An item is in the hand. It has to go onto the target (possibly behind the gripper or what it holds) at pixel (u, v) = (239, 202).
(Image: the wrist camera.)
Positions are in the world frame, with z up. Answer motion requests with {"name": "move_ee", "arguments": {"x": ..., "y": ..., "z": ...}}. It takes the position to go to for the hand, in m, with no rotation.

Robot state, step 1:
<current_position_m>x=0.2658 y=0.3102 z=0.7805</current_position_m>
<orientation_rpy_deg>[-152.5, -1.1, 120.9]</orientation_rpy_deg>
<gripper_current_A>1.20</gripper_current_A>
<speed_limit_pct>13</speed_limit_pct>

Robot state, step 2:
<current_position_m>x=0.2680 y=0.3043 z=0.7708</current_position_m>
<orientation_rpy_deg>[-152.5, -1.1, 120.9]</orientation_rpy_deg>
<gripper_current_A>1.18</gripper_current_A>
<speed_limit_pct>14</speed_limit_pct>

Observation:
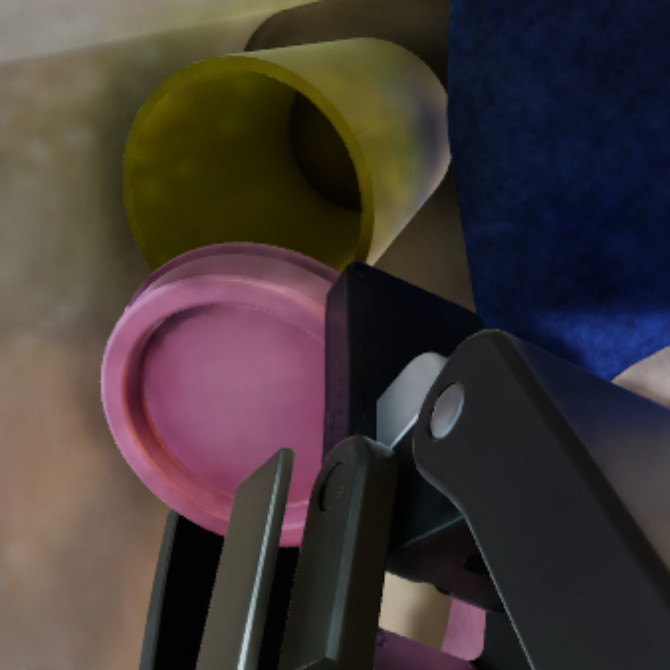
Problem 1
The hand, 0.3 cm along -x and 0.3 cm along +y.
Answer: {"name": "move_ee", "arguments": {"x": 0.2650, "y": 0.3073, "z": 0.7708}}

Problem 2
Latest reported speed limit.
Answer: 14%

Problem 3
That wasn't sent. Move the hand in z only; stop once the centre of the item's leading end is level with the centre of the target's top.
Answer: {"name": "move_ee", "arguments": {"x": 0.2680, "y": 0.3043, "z": 0.7593}}
